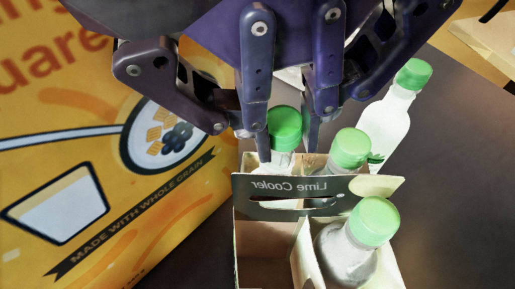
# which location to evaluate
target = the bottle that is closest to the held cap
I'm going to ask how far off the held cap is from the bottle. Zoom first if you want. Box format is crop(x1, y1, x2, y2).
crop(240, 80, 340, 180)
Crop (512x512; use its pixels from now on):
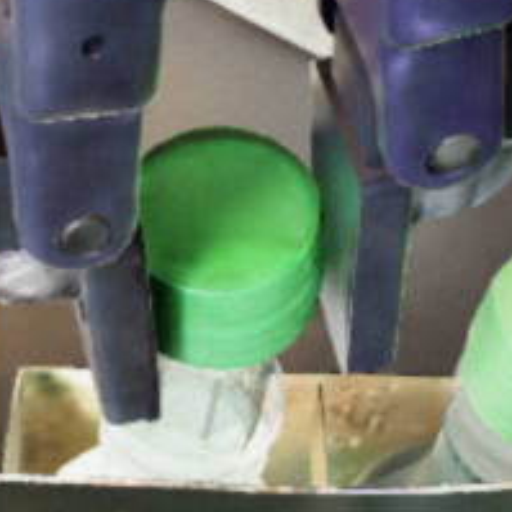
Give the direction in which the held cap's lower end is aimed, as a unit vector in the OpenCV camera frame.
[0.08, 0.52, 0.85]
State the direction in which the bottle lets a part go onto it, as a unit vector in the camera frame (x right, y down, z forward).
[-0.06, 0.61, 0.79]
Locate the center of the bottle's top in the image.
(207, 320)
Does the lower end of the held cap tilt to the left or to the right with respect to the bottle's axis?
right
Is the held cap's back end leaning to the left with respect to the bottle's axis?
yes
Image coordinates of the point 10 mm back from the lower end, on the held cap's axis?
(218, 241)
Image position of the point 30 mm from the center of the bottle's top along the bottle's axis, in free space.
(239, 161)
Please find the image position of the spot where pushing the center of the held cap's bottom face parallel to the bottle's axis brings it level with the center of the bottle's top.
(212, 321)
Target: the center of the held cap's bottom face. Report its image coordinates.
(219, 286)
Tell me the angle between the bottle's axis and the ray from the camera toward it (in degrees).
38.5
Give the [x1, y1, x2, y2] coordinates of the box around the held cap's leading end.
[120, 204, 319, 374]
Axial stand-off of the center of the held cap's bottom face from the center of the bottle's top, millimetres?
7.4 mm
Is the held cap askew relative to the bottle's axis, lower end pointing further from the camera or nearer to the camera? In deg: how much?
7.7° further
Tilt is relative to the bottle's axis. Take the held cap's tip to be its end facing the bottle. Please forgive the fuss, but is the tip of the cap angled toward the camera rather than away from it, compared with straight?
No
